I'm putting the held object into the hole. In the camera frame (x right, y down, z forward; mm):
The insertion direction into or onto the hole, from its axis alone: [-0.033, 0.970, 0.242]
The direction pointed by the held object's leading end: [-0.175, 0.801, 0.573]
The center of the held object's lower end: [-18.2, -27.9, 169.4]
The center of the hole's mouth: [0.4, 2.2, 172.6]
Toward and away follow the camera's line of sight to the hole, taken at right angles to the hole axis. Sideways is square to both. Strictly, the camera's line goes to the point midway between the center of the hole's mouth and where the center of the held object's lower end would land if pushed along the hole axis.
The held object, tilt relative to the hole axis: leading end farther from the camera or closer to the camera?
Farther
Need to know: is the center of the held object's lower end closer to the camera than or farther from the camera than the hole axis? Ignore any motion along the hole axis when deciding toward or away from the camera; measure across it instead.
Farther
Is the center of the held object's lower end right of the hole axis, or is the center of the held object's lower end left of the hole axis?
Left
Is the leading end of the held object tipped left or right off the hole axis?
Left
